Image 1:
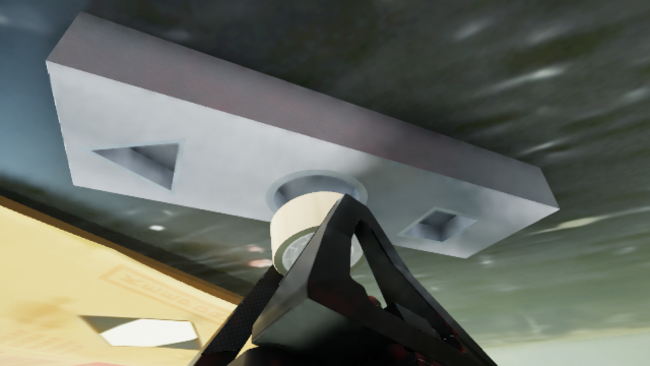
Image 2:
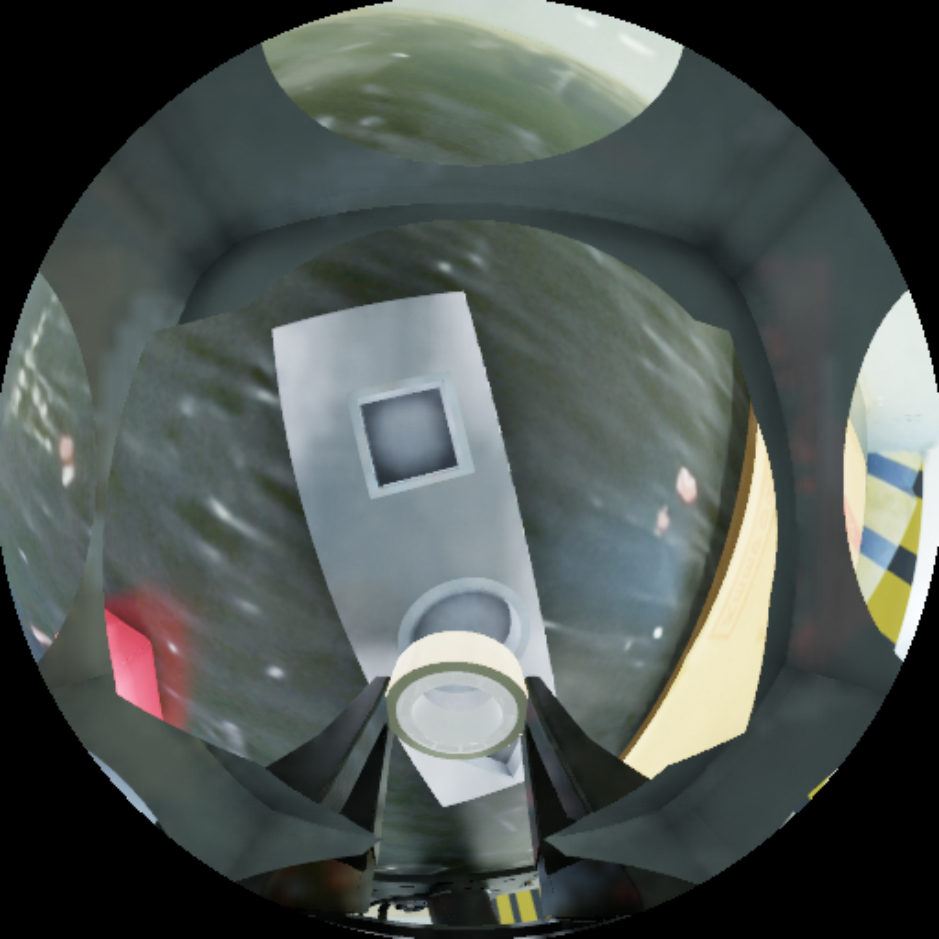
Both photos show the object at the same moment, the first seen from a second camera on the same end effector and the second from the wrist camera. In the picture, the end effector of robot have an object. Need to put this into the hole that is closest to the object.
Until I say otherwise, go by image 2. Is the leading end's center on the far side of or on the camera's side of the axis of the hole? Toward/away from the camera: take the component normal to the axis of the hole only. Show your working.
Image 2: leading end at [457, 683], hole at [467, 640]
Image 1: leading end at [317, 223], hole at [316, 200]
Let g be the gap along the axis, d the offset away from image 2's camera, and s the offset to the right in image 2
s ≈ -9.2 mm
In image 2 it looks 12.2 mm out along the axis: 0.54 g + 0.84 d + 0.06 s = 12.2
In image 1 it looks 10.7 mm out along the axis: 0.84 g - 0.18 d + 0.5 s = 10.7
Solving: g = 18.9 mm, d = 3.1 mm
Final answer: far side
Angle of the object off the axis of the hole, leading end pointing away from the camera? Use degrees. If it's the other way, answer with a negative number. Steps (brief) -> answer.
Leading end at [457, 683]
10 mm back along its center line: [457, 702]
If it were straight, that would be at [465, 701]
The difference has a component of 1.8 px towards the camera
At about 2.33 px/mm, that's 1.8 / 2.33 = 0.8 mm
Its rear end leans asin(0.8 / 10) = 5° that way, so its leading end points away from the camera
Final answer: +5
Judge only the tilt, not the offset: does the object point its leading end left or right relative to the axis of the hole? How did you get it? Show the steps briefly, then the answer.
Leading end at [457, 683]
10 mm back along its center line: [457, 702]
If it were straight, that would be at [465, 701]
The difference has a component of 7.2 px left
At about 3.3 px/mm, that's 7.2 / 3.3 = 2.2 mm
Its rear end leans asin(2.2 / 10) = 13° that way, so its leading end points right
Final answer: right
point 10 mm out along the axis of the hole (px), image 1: [316, 217]
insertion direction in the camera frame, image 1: [-0.03, -0.82, 0.58]
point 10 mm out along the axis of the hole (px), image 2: [474, 653]
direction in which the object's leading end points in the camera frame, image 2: [-0.01, 0.01, 1.00]
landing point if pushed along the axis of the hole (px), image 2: [447, 655]
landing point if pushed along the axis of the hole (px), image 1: [316, 189]
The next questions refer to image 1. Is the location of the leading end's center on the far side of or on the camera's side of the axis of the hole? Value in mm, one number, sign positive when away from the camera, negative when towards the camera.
-9.7
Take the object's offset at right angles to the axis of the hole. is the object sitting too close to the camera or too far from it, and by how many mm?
too close to the camera, 9.7 mm
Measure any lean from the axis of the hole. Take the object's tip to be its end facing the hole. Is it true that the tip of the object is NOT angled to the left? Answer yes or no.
no
